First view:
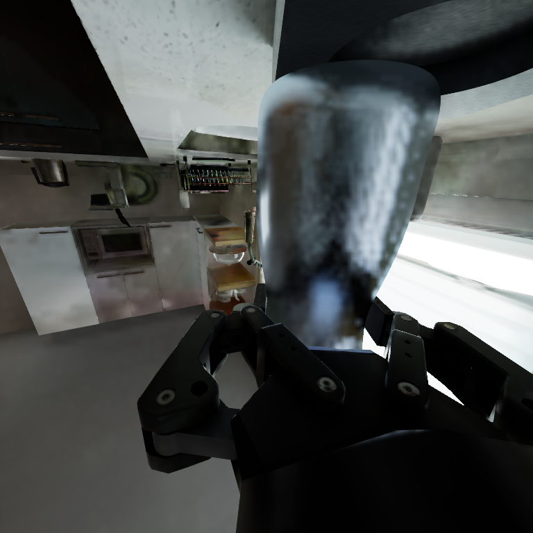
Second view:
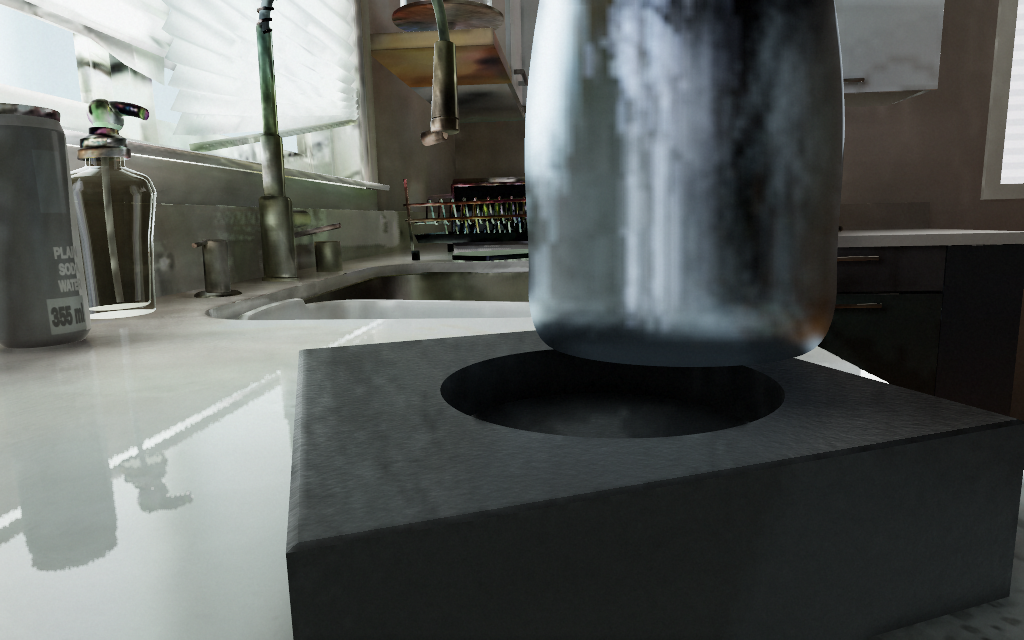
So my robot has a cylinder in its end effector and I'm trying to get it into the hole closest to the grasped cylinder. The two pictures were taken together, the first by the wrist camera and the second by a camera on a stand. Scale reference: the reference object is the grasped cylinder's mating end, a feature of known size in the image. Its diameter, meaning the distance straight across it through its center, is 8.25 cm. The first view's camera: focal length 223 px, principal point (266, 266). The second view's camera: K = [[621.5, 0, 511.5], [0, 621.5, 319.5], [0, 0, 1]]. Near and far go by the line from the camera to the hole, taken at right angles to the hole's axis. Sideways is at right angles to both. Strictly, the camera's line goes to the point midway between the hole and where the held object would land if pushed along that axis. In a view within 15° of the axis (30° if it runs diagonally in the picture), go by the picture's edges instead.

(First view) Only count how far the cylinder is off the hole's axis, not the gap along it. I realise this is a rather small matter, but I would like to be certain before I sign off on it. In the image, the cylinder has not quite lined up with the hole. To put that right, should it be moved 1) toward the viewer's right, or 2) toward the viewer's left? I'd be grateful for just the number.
1

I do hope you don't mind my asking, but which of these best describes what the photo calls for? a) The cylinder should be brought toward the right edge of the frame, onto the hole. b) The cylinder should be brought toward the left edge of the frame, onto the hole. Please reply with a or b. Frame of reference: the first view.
a

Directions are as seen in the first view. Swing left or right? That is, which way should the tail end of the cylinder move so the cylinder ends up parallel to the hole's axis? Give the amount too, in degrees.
Right, 1°

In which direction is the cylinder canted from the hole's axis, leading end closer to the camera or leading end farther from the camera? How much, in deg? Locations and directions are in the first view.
Closer, 1°

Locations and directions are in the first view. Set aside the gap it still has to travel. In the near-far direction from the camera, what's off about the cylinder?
It's too far from the camera.

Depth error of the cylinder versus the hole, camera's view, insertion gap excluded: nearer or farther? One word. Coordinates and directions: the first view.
farther
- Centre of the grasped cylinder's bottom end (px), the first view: (343, 93)
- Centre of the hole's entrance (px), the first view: (425, 68)
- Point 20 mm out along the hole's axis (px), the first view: (412, 124)
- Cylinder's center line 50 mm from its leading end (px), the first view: (328, 200)
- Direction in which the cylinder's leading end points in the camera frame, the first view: [0.03, -0.92, -0.39]
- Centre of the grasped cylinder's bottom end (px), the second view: (672, 341)
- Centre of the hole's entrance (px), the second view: (605, 381)
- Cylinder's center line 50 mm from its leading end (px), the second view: (674, 164)
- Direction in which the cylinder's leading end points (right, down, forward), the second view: [0.03, 0.99, 0.13]
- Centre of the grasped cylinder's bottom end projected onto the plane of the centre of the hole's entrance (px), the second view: (672, 359)
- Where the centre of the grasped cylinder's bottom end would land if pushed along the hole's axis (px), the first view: (345, 80)

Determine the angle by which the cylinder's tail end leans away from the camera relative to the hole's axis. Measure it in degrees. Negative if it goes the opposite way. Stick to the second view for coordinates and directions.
+2
